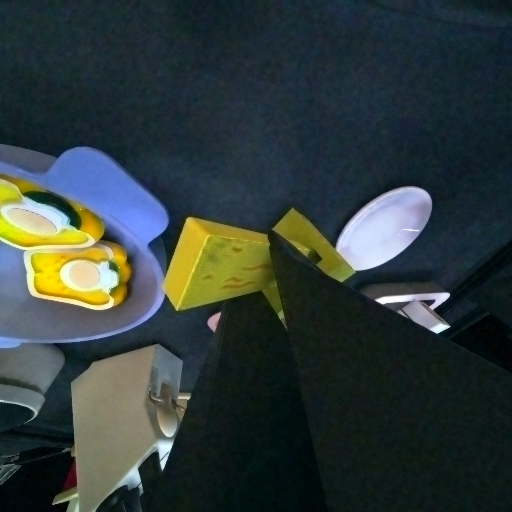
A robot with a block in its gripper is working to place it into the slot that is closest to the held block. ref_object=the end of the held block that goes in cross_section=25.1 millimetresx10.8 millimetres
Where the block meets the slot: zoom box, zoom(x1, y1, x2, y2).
zoom(150, 160, 380, 390)
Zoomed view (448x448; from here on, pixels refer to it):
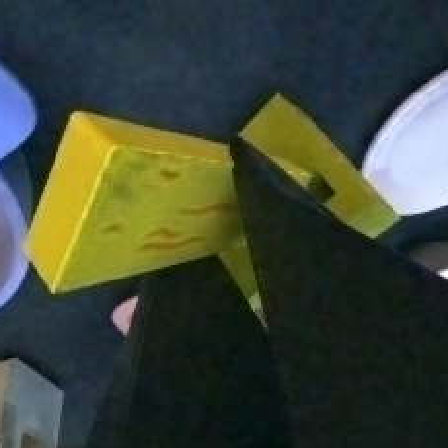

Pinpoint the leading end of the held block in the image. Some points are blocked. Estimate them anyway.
(278, 199)

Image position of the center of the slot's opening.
(292, 205)

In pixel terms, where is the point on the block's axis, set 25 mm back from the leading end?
(240, 200)

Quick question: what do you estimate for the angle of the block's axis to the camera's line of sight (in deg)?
23.5 deg

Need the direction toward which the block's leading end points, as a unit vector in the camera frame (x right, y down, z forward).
[0.58, 0.02, 0.81]

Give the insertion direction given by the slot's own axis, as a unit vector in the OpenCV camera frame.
[0.67, 0.26, 0.69]

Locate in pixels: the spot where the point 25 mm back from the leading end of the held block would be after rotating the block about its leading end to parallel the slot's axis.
(231, 178)

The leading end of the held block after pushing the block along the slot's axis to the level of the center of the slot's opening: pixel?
(286, 203)

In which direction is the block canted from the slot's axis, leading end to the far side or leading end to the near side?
Far side

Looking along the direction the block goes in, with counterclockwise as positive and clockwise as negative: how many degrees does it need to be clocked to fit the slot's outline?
-15.1°

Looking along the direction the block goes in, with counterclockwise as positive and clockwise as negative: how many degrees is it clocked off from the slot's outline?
15.1°

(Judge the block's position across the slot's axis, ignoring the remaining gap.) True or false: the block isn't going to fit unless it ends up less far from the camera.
True

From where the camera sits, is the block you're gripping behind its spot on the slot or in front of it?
Behind

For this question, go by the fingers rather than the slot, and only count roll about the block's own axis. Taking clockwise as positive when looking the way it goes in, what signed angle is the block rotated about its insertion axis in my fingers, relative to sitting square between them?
-15.0°

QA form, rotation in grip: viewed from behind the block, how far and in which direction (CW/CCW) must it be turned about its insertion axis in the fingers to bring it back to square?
15.0° CW

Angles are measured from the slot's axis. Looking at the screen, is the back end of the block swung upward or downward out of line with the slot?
downward

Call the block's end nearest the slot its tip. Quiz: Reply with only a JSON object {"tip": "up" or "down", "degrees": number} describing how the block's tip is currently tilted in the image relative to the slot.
{"tip": "up", "degrees": 10.1}
